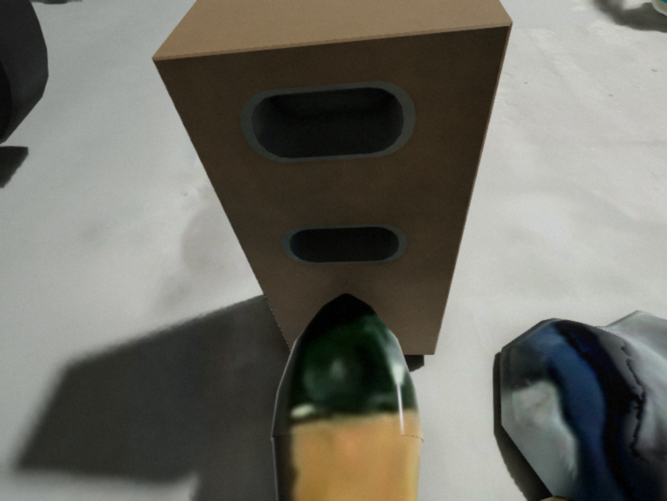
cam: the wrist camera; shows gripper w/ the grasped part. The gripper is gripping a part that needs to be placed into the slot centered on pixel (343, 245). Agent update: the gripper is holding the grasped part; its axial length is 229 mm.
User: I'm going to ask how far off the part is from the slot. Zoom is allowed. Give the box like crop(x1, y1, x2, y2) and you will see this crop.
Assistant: crop(200, 170, 530, 500)
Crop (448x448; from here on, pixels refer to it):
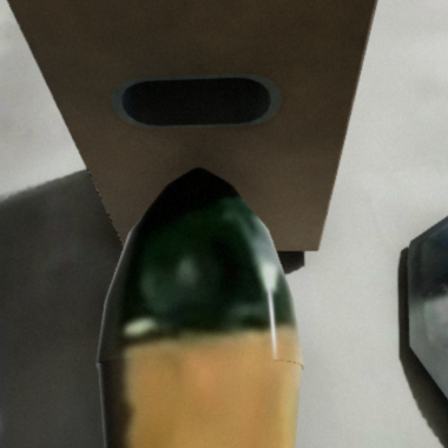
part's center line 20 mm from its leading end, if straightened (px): [196, 254]
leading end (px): [199, 172]
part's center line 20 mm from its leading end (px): [198, 255]
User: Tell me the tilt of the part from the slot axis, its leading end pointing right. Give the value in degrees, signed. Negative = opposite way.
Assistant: -1
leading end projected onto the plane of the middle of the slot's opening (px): [199, 157]
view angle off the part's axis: 59 degrees
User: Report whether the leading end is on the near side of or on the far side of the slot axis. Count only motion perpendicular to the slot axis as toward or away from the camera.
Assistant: far side
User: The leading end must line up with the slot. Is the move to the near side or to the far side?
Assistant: near side
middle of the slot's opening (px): [195, 103]
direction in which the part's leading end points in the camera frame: [0.02, -0.79, 0.62]
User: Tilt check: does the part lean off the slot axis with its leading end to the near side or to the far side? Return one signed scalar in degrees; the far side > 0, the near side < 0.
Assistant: -1
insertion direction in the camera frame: [0.05, -0.78, 0.63]
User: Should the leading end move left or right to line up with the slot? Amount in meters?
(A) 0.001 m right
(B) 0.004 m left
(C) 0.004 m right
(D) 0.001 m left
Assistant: D
